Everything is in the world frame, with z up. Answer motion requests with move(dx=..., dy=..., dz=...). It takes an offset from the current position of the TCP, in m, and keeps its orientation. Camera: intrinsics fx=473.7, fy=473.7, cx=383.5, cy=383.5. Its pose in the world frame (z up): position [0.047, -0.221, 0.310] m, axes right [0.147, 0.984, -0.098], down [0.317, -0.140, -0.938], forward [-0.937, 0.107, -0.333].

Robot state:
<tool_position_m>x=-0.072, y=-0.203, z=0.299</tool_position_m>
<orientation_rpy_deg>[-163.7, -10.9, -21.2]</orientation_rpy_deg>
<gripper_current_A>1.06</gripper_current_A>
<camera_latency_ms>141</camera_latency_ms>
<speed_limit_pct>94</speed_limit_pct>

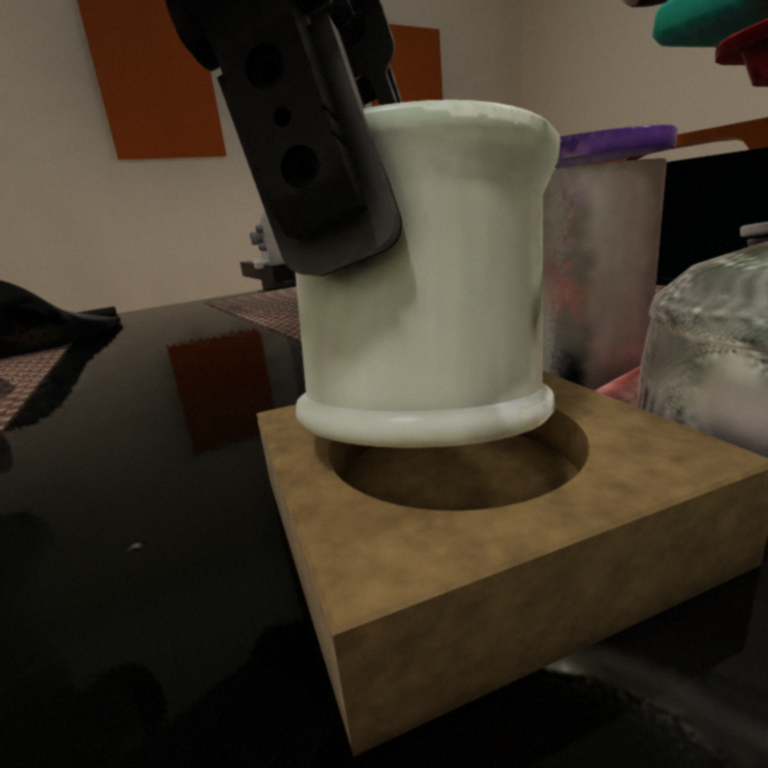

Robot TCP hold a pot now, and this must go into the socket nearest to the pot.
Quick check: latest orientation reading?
[-163.7, -10.9, -21.2]
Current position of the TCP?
x=-0.072, y=-0.203, z=0.299
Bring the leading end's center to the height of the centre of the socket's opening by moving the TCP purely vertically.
move(dx=0.000, dy=0.000, dz=-0.007)
